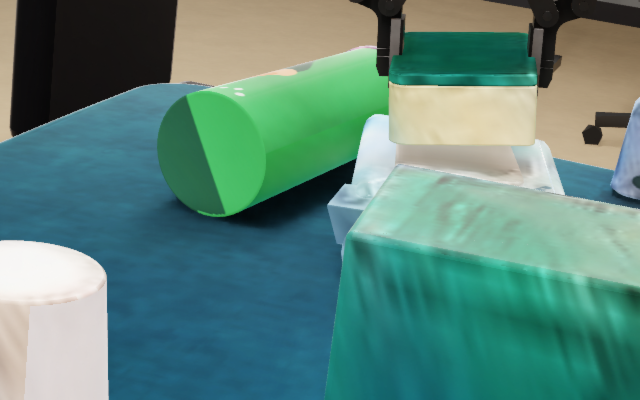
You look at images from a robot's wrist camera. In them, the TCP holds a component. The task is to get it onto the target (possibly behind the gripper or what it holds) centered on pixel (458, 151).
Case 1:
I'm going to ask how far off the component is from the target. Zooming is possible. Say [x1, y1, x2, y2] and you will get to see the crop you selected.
[350, 0, 600, 250]
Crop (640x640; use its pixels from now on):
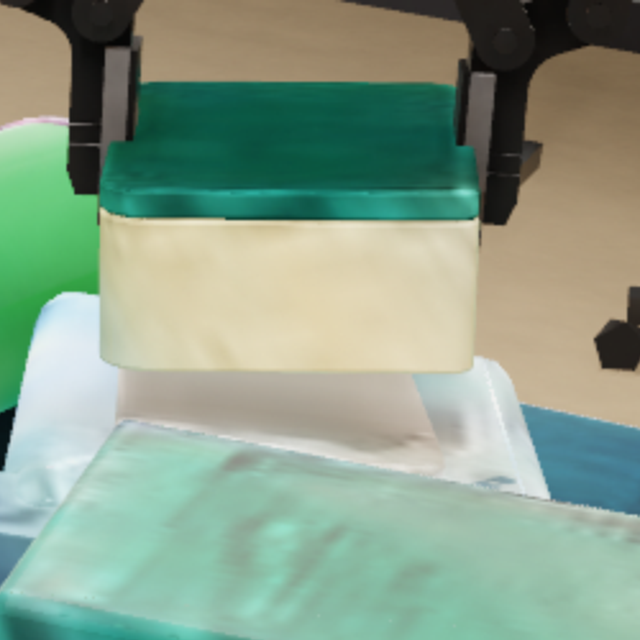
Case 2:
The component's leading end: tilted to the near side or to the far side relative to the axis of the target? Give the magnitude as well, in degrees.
Far side, 1 degree
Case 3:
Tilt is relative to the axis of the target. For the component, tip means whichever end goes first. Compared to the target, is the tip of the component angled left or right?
Right.
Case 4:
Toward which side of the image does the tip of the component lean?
Right
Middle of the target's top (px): (276, 387)
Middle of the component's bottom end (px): (288, 304)
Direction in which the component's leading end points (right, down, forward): [0.01, 0.95, 0.31]
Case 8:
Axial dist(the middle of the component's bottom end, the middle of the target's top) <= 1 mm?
No
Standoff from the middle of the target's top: 18 mm
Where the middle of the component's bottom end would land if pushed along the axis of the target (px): (275, 387)
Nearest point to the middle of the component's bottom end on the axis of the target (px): (289, 304)
